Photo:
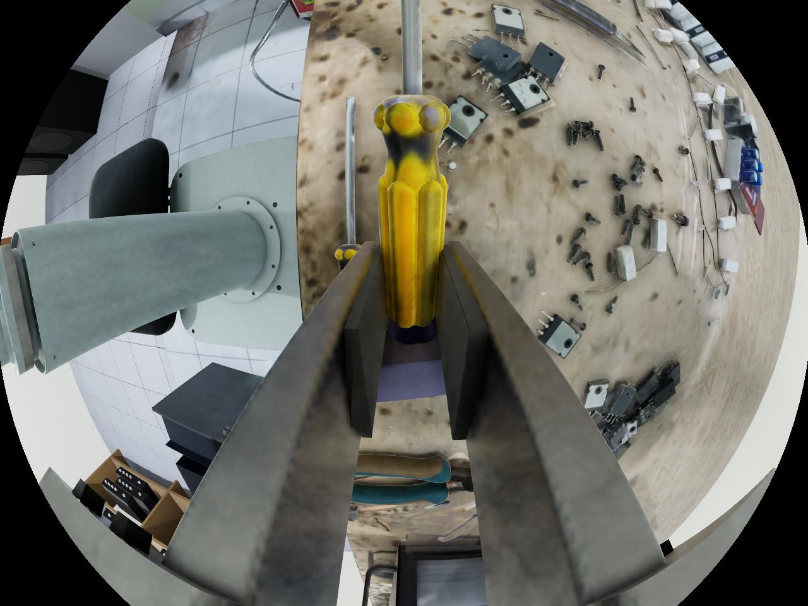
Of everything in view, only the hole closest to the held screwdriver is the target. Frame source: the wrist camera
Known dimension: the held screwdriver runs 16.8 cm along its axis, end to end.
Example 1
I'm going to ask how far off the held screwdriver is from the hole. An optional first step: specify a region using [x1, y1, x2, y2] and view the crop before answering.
[260, 50, 610, 400]
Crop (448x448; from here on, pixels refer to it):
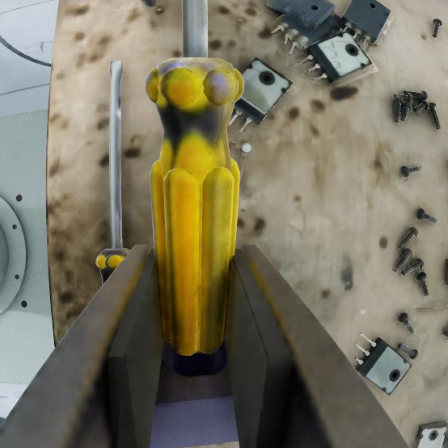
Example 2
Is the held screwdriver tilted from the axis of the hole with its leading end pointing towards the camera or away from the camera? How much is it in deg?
5° away
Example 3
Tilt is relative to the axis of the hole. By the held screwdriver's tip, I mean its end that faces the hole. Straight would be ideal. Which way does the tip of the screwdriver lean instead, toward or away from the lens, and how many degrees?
Away from the lens, 5°
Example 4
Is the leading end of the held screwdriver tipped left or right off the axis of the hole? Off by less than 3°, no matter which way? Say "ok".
ok
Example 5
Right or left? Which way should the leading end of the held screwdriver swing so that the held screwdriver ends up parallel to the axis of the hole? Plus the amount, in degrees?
1° right
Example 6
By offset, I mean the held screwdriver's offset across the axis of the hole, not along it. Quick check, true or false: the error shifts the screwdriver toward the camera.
False
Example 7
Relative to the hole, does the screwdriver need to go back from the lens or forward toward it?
Forward toward the lens, 2 mm.
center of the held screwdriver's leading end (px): (194, 338)
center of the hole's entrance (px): (196, 352)
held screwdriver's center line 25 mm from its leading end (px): (194, 261)
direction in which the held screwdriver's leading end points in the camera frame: [0.01, 0.76, 0.65]
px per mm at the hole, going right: 3.6
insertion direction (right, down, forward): [0.02, 0.81, 0.59]
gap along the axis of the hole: 4 mm
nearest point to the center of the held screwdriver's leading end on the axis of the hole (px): (196, 342)
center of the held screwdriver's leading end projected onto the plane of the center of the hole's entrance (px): (194, 348)
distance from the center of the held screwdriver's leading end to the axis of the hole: 2 mm
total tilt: 5°
